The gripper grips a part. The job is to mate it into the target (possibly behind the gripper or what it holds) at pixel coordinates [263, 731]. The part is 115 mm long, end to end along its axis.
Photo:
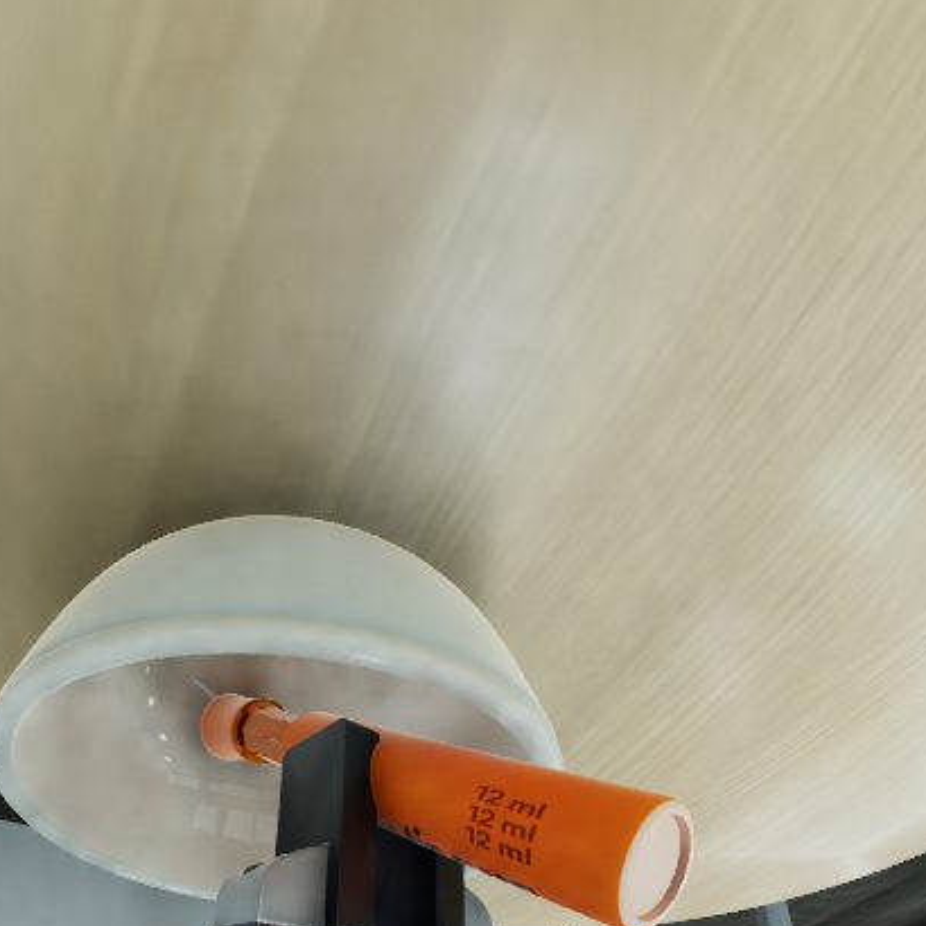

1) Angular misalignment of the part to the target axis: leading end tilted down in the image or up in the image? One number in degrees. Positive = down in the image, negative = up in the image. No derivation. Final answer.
-5.7
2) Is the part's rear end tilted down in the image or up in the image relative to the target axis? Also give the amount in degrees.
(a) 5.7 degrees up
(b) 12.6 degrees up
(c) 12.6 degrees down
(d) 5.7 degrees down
d
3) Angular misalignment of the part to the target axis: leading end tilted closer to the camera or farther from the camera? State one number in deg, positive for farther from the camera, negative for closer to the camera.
-2.8
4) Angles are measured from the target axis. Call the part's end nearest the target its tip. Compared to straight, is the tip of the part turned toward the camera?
Yes
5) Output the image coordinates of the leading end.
[266, 732]
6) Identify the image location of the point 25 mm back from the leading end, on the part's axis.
[311, 749]
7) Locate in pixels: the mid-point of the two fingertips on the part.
[371, 758]
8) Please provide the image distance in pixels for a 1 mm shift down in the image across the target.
3.8
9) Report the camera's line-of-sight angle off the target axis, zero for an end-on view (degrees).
22.3
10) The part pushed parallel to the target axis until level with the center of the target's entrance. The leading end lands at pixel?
[263, 732]
